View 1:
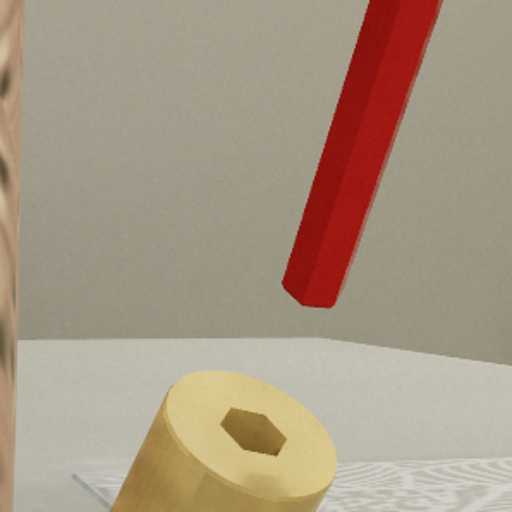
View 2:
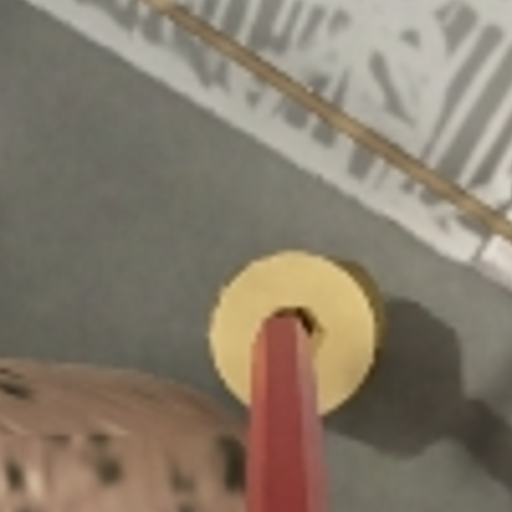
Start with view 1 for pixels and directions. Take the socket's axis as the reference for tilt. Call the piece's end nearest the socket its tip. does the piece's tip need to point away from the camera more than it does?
no
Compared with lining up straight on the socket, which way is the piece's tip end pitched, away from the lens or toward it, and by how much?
Away from the lens, 7°
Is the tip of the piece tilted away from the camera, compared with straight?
Yes
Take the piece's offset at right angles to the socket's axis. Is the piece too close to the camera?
No.
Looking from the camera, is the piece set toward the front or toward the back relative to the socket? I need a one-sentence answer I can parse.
It is set toward the back.
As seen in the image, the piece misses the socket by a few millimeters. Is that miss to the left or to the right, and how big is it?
To the left, 1.8 mm
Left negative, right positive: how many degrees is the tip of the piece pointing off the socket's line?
8°
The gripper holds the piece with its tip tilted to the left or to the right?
The tip is tilted to the right.
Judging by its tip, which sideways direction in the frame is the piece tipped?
Right
